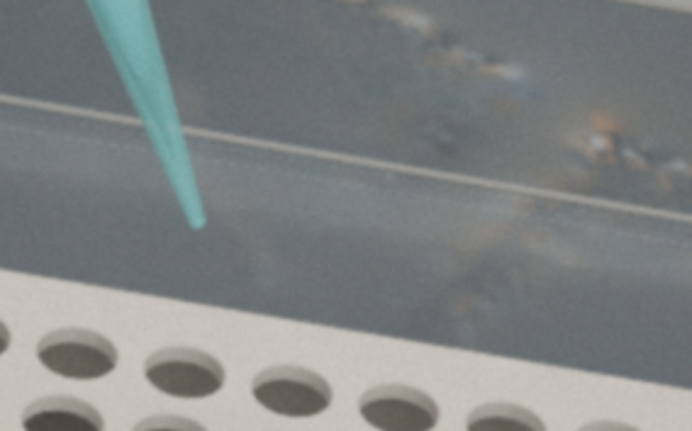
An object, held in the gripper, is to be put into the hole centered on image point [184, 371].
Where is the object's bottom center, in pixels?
[198, 223]

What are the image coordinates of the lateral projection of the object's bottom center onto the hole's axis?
[203, 263]

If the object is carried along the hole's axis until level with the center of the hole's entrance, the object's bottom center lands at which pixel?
[180, 331]

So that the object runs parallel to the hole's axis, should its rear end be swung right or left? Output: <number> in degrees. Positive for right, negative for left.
+24

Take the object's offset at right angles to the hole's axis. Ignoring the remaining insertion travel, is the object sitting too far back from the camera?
Yes.

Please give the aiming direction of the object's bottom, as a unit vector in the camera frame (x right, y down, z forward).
[0.27, 0.79, 0.54]

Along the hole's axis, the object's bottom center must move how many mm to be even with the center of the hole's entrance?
13.4 mm

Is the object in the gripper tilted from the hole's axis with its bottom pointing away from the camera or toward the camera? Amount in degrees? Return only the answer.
0°

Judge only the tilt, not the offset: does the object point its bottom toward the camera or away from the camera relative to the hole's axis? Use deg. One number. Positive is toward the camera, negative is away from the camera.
0

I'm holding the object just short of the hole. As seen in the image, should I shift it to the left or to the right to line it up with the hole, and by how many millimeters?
To the right, 1.1 mm

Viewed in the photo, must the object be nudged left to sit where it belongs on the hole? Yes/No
No

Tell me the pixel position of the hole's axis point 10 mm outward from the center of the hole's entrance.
[198, 290]

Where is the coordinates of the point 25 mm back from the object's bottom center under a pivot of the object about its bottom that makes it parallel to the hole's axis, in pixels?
[232, 14]

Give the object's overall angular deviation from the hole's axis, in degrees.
24°

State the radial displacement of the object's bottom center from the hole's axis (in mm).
6.1 mm
